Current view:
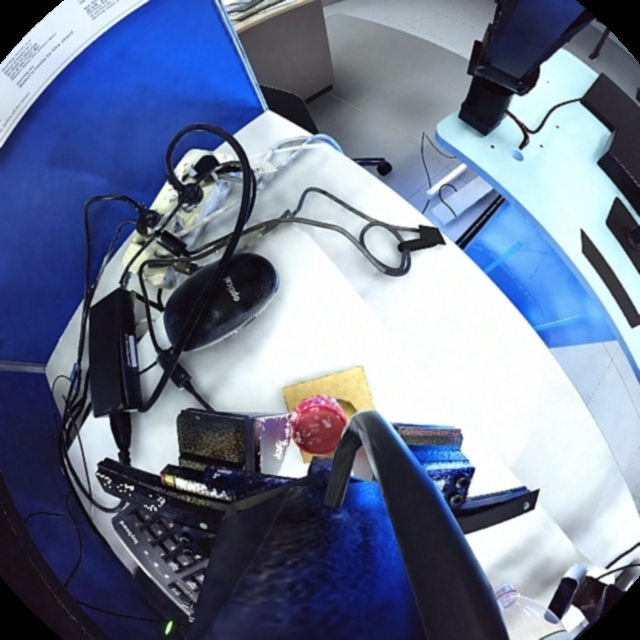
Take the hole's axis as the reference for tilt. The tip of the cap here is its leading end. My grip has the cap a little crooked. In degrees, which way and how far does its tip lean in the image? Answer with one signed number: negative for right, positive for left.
8.2°

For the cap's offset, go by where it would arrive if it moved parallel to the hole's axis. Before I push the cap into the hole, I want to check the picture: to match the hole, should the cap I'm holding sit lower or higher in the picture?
lower

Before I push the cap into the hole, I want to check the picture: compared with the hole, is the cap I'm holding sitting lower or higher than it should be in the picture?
higher

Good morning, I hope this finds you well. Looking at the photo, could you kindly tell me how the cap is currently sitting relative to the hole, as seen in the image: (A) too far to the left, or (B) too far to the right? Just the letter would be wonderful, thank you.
A

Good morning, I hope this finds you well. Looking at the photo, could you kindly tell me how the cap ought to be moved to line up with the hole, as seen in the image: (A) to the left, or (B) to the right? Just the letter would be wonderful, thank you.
B

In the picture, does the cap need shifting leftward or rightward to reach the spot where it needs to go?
It needs shifting rightward.

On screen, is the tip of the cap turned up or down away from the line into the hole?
up

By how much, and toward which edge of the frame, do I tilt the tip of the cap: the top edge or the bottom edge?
10.9° toward the bottom edge

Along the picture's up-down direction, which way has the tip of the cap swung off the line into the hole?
Upward
